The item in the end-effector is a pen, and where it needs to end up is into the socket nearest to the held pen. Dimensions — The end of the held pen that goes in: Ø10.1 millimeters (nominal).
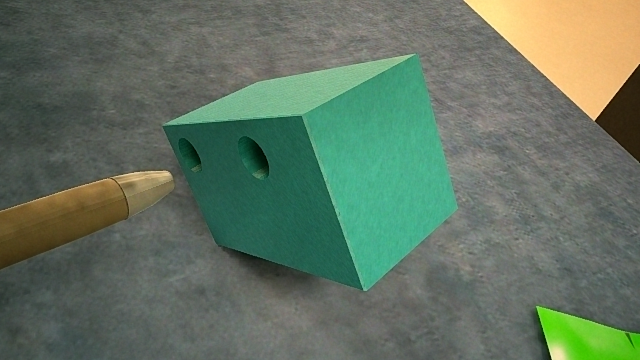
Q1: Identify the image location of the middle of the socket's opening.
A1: x=253, y=158
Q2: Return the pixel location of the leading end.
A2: x=170, y=179
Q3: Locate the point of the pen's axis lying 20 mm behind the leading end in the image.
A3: x=87, y=209
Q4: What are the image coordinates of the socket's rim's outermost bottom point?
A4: x=265, y=179
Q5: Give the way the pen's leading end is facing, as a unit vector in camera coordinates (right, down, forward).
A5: [0.65, -0.31, 0.69]
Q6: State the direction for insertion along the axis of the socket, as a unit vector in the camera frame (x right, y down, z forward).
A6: [0.70, -0.46, 0.55]
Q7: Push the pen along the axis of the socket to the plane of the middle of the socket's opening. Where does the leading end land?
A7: x=255, y=135
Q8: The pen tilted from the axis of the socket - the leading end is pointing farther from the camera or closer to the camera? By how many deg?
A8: 9 deg farther
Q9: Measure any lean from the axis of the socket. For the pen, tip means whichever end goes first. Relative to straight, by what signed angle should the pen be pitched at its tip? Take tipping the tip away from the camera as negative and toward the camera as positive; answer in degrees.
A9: +9°
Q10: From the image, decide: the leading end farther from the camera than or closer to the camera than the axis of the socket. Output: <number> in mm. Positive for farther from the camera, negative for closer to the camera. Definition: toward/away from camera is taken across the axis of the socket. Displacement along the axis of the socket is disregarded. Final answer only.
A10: -7.3
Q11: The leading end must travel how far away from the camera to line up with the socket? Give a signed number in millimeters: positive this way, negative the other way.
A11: 7.3
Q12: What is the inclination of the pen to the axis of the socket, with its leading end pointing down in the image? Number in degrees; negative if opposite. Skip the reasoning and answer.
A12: 7
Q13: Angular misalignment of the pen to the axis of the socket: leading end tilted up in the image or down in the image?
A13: down
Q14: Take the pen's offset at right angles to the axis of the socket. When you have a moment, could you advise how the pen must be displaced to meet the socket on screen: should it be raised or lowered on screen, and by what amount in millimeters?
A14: Lowered, 5.2 mm
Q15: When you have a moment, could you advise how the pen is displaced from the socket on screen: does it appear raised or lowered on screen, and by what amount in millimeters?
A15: Raised, 5.2 mm
